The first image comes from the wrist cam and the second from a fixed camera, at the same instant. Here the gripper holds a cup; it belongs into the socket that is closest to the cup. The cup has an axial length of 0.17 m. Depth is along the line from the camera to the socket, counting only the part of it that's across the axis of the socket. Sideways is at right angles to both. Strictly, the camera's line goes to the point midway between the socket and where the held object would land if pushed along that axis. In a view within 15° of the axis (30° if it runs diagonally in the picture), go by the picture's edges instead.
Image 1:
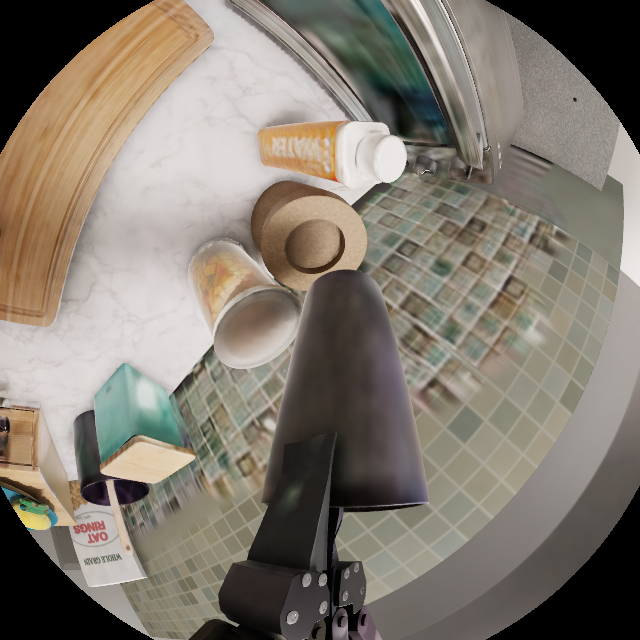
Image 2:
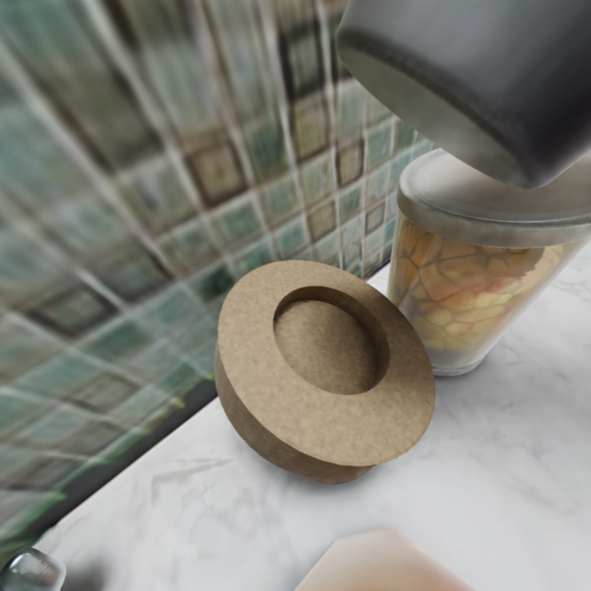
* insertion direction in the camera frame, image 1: [-0.14, -0.68, 0.72]
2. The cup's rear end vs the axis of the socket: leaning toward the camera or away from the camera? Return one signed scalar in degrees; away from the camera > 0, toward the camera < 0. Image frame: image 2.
+8
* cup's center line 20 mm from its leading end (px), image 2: [494, 36]
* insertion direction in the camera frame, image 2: [-0.29, 0.67, 0.68]
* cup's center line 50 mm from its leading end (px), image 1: [344, 342]
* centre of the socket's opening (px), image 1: [315, 247]
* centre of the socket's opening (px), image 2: [333, 330]
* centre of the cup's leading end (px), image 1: [343, 300]
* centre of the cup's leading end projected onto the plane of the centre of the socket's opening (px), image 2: [312, 323]
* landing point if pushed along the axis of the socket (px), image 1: [325, 250]
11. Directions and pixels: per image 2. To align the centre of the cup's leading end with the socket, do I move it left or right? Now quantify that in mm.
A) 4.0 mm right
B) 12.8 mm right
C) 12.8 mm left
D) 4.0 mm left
B
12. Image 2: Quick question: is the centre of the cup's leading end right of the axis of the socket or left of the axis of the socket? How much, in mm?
left, 12.8 mm
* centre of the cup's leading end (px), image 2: [428, 124]
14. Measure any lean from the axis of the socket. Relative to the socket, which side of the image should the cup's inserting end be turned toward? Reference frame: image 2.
Right
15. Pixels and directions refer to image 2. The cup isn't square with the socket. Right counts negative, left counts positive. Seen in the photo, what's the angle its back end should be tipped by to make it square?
8°
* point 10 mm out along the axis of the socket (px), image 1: [316, 251]
